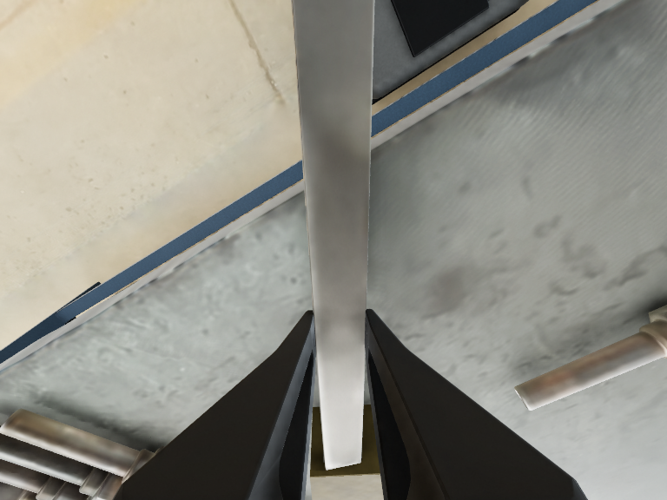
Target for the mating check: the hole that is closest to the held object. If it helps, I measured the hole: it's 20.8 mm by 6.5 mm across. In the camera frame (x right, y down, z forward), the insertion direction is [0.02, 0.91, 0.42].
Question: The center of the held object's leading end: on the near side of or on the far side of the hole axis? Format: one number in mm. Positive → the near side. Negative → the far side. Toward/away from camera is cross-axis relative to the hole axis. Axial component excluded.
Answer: +3.5
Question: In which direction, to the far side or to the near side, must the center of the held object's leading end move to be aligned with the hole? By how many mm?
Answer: 3.5 mm to the far side
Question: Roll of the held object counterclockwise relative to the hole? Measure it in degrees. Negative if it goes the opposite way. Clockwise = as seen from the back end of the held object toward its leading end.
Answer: +8.2
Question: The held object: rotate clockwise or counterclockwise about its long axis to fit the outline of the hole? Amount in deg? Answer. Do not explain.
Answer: 8.2° clockwise
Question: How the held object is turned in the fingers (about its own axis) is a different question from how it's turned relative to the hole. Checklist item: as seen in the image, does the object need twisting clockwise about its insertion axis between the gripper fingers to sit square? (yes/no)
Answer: Yes
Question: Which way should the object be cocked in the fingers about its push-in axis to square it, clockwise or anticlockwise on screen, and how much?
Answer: clockwise, 10.1°
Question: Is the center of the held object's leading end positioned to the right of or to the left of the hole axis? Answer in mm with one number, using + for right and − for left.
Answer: +0.1
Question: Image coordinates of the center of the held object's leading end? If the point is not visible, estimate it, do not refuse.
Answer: (342, 462)
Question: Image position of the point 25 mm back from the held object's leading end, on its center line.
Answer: (341, 431)
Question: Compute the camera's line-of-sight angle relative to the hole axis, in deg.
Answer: 28.9
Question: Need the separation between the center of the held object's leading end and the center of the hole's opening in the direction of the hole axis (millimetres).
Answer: 0.0
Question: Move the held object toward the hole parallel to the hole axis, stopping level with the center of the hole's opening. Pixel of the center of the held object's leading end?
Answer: (342, 462)
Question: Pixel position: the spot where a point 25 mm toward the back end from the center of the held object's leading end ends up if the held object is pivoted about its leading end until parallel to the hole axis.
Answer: (342, 432)
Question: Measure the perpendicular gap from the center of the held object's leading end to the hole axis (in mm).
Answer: 3.5
